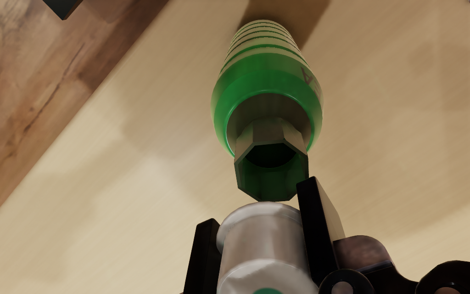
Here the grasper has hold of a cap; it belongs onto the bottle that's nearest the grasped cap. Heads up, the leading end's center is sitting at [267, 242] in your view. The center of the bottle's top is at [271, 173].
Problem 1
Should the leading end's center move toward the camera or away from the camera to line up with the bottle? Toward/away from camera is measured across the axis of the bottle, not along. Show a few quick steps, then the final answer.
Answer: Leading end at [267, 242], bottle at [271, 173]
Gap along the axis ≈ 18.0 mm
Pushed straight on, it lands at [265, 210]
Its miss has a component of 36.2 px away from the camera
Scale that way ≈ 2.1 px/mm
Offset = 36.2 / 2.1 = 17.2 mm
Answer: Toward
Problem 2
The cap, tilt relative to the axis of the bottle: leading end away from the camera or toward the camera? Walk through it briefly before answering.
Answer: Leading end at [267, 242]
20 mm back along its center line: [268, 290]
If it were straight, that would be at [270, 292]
The difference has a component of 2.3 px toward the camera
At about 2.27 px/mm, that's 2.3 / 2.27 = 1.0 mm
Its back end leans asin(1.0 / 20) = 3° that way, so its leading end points away from the camera
Answer: Away
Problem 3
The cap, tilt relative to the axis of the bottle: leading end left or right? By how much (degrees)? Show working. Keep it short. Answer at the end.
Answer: Leading end at [267, 242]
20 mm back along its center line: [268, 290]
If it were straight, that would be at [270, 292]
The difference has a component of 1.6 px left
At about 3.39 px/mm, that's 1.6 / 3.39 = 0.5 mm
Its back end leans asin(0.5 / 20) = 1° that way, so its leading end points right
Answer: 1 degree right
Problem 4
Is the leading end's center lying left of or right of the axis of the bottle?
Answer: Left
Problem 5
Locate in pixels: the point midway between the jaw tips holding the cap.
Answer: [265, 217]
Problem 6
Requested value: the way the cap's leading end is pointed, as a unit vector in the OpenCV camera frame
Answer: [0.08, -0.43, 0.90]
